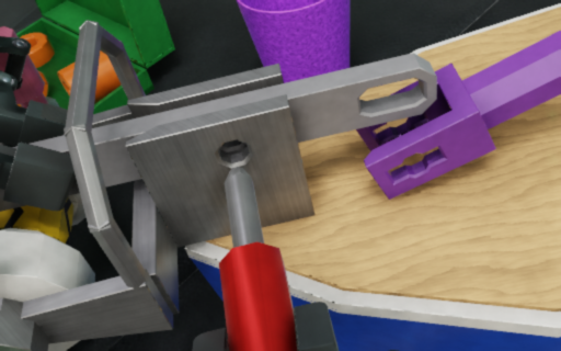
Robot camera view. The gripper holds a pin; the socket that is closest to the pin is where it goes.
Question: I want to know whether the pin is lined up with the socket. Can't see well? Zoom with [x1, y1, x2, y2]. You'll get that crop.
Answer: [160, 100, 320, 260]
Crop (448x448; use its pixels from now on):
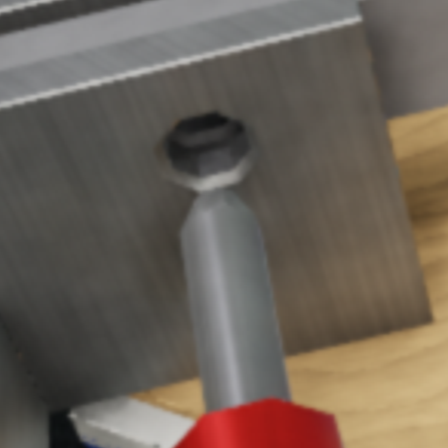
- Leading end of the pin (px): (215, 200)
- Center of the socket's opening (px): (208, 151)
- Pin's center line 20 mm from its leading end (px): (238, 344)
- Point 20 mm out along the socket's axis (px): (224, 284)
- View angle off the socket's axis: 44 deg
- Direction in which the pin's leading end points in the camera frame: [-0.16, -0.71, 0.68]
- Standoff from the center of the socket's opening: 10 mm
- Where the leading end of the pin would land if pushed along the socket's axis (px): (207, 139)
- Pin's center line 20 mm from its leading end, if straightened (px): (232, 344)
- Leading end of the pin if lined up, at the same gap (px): (215, 212)
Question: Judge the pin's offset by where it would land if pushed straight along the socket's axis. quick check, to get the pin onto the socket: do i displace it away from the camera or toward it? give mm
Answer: away from the camera, 2 mm
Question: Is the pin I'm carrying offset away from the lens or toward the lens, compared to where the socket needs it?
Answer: It's offset toward the lens.
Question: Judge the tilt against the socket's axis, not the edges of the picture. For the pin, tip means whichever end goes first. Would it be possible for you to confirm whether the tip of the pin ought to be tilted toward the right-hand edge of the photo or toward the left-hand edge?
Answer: It ought to be tilted toward the right-hand edge.
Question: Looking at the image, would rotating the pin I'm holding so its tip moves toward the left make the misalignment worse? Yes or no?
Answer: Yes
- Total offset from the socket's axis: 2 mm
